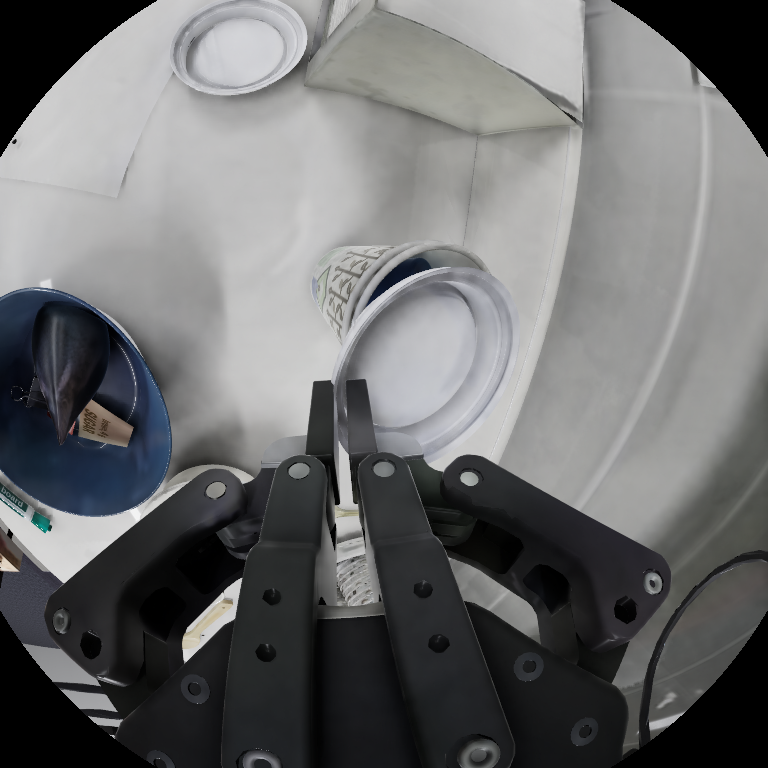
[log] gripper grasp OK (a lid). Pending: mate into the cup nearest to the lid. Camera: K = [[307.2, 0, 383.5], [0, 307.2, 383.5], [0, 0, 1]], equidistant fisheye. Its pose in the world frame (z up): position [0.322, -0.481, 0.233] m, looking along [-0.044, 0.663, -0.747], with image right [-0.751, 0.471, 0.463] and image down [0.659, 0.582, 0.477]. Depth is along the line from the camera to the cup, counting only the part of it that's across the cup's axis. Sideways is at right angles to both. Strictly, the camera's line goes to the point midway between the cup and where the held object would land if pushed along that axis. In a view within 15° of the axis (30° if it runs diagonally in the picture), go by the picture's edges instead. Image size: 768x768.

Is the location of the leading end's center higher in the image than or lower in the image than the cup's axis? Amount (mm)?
15.7 mm lower
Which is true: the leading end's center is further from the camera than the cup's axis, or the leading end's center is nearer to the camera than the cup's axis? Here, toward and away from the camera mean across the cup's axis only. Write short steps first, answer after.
Leading end at [415, 360], cup at [436, 334]
Gap along the axis ≈ 11.5 mm
Pushed straight in, it lands at [401, 350]
Its miss has a component of 19.5 px nearer to the camera
Scale that way ≈ 1.56 px/mm
Offset = 19.5 / 1.56 = 12.5 mm
So: nearer
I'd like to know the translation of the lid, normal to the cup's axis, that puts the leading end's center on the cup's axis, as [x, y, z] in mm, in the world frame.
[-19.0, 6.6, 0.0]
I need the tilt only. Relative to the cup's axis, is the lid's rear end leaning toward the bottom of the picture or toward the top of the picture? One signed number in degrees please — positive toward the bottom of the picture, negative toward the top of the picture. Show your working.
Leading end at [415, 360]
20 mm back along its center line: [442, 383]
If it were straight, that would be at [442, 382]
The difference has a component of 0.4 px toward the bottom of the picture
At about 2.53 px/mm, that's 0.4 / 2.53 = 0.2 mm
Its rear end leans asin(0.2 / 20) = 1° that way, so its leading end points toward the top of the picture
So: 1
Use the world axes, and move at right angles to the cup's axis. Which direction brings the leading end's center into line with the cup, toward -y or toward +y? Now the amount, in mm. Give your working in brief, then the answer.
Move toward the bottom of the picture ≈ -15.7 mm, along [0.94, 0.33, 0.00]
Move further from the camera ≈ 12.5 mm, along [-0.33, 0.94, 0.00]
y: -15.7 × 0.33 + 12.5 × 0.94 = 6.6 mm
So: 6.6 mm +y
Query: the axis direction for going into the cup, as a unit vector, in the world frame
[0.00, 0.00, -1.00]
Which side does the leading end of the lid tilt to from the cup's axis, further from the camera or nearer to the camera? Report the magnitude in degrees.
1 degree nearer
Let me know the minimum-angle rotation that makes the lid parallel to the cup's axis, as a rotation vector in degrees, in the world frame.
[1, 0, 0]
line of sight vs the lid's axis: 44 degrees
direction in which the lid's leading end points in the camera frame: [-0.47, -0.49, 0.73]
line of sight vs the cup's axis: 44 degrees
